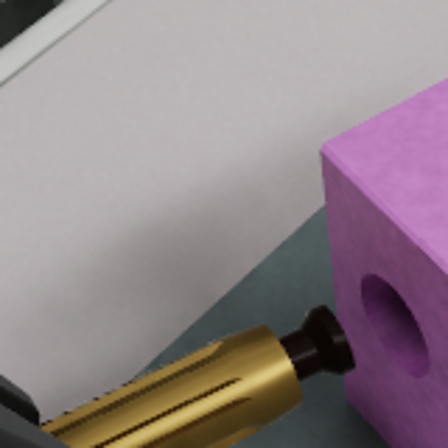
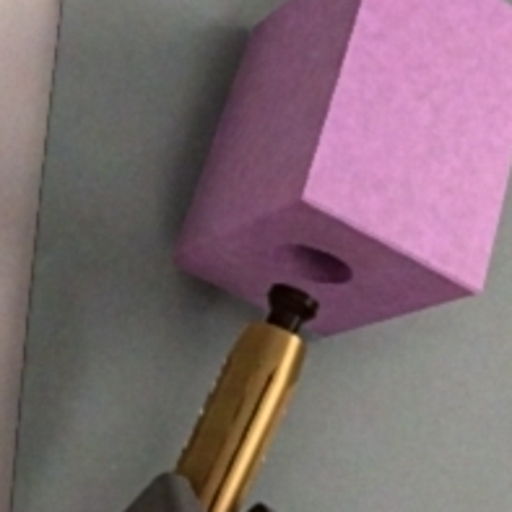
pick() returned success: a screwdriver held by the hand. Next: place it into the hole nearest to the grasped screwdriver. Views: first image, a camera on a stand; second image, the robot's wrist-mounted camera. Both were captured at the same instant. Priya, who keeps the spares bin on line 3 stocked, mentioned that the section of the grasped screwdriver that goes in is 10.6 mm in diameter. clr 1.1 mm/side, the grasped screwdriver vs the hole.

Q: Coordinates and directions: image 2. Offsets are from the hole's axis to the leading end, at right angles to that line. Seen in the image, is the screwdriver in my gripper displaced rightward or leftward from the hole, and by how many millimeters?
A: Leftward, 0.8 mm

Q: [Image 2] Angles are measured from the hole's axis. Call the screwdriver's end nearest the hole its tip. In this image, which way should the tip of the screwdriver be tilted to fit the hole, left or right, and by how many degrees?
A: Left, 7 degrees

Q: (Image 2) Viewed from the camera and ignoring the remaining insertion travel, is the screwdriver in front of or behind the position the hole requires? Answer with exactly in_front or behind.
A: in_front
